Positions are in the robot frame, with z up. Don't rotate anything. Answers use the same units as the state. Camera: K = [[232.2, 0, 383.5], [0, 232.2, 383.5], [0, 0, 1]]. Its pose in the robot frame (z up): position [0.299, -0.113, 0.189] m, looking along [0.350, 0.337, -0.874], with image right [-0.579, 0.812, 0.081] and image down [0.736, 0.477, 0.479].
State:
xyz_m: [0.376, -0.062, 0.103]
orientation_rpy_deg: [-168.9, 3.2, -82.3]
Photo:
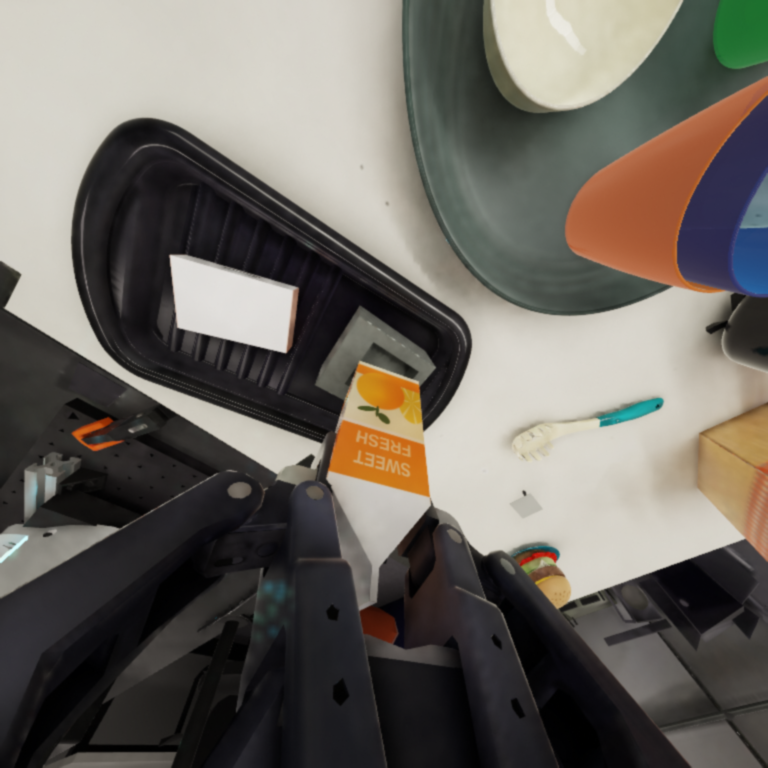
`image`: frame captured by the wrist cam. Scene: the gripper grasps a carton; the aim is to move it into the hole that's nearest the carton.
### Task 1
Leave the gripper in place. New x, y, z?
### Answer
[0.376, -0.062, 0.103]
